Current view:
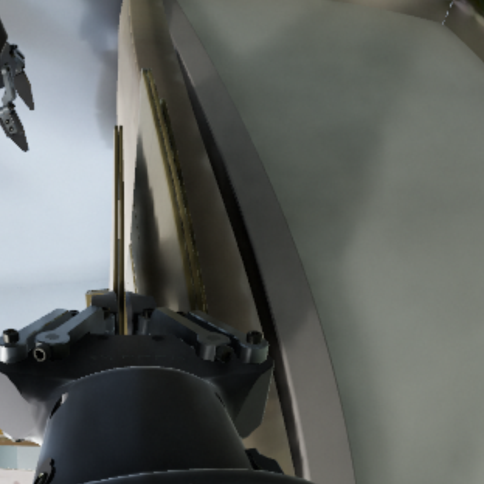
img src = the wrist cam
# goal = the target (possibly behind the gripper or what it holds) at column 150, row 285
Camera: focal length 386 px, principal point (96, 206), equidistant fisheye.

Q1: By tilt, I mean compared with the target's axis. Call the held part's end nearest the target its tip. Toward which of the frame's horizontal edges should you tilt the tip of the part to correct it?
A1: Toward the top edge

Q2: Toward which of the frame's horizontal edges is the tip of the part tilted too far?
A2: Toward the bottom edge

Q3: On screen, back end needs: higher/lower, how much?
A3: Lower, 6.7°

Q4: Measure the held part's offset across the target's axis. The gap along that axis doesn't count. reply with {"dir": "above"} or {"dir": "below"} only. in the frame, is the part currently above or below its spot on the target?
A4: {"dir": "above"}
